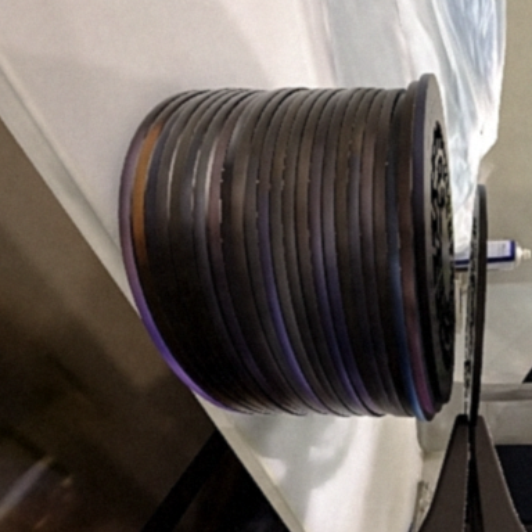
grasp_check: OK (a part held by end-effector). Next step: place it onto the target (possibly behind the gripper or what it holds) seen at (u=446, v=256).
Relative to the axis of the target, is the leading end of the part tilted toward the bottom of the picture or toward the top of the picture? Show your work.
Leading end at (468, 320)
10 mm back along its center line: (493, 321)
If it were straight, that would be at (494, 320)
The difference has a component of 1.9 px toward the bottom of the picture
At about 2.5 px/mm, that's 1.9 / 2.5 = 0.8 mm
Its back end leans asin(0.8 / 10) = 5° that way, so its leading end points toward the top of the picture
Final answer: up

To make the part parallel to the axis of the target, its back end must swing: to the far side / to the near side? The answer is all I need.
near side
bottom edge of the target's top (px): (450, 397)
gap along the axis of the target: 6.9 mm
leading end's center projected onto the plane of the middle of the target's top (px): (451, 321)
